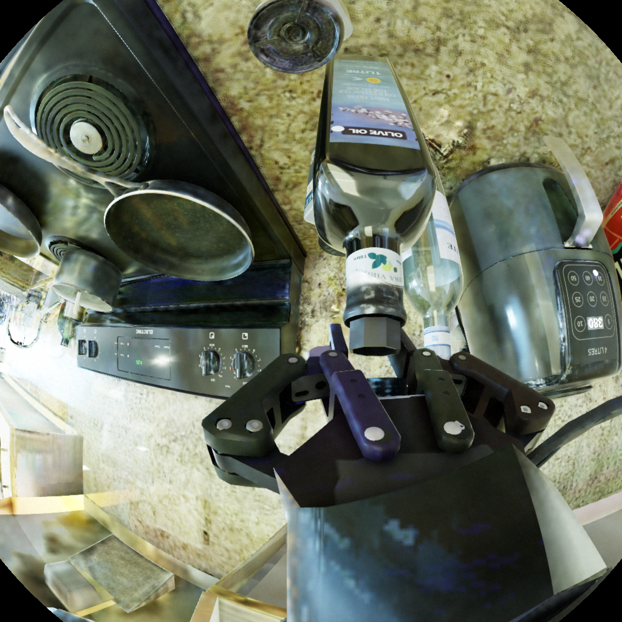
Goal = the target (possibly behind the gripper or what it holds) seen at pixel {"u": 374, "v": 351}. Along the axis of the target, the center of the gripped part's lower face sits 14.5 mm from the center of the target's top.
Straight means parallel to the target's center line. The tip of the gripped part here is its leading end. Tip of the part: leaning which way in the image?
Left

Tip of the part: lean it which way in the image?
Right

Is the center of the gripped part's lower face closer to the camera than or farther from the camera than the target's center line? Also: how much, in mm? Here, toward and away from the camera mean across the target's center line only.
Can't tell exactly from this view: probably between 4 mm farther and 14 mm farther. A closer look or another angle would help.

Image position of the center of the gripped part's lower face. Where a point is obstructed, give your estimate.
(375, 381)

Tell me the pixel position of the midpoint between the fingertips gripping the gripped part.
(364, 338)

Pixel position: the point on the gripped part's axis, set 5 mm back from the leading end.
(375, 391)

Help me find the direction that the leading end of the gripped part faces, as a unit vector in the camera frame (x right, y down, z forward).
[0.02, -0.93, 0.36]

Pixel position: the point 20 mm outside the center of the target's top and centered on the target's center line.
(373, 391)

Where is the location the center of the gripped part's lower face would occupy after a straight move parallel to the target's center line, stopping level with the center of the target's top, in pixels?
(376, 353)

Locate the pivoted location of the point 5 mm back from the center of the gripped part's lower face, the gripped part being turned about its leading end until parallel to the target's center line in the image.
(375, 391)

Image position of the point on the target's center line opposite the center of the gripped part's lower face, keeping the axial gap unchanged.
(373, 380)
